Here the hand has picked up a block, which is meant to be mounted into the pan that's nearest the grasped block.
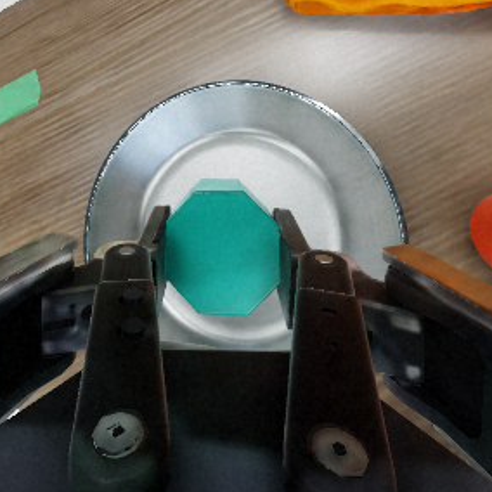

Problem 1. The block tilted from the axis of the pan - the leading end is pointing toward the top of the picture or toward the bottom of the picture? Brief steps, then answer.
Leading end at (221, 224)
30 mm back along its center line: (221, 243)
If it were straight, that would be at (207, 221)
The difference has a component of 22.6 px toward the bottom of the picture
At about 3.12 px/mm, that's 22.6 / 3.12 = 7.2 mm
Its rear end leans asin(7.2 / 30) = 14° that way, so its leading end points toward the top of the picture
Final answer: Up
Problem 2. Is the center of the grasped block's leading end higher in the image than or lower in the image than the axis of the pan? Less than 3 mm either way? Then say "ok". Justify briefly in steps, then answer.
Leading end at (221, 224), pan at (230, 228)
Gap along the axis ≈ 8.8 mm
Pushed straight in, it lands at (224, 225)
Its miss has a component of 2.6 px toward the top of the picture
Scale that way ≈ 2.46 px/mm
Offset = 2.6 / 2.46 = 1.1 mm
Final answer: ok
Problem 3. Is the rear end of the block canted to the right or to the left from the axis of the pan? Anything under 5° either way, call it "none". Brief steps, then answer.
Leading end at (221, 224)
30 mm back along its center line: (221, 243)
If it were straight, that would be at (207, 221)
The difference has a component of 12.8 px to the right
At about 2.93 px/mm, that's 12.8 / 2.93 = 4.4 mm
Its rear end leans asin(4.4 / 30) = 8° that way, so its leading end points to the left
Final answer: Right
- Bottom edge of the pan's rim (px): (238, 413)
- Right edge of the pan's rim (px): (398, 226)
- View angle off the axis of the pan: 8°
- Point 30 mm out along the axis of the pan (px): (218, 225)
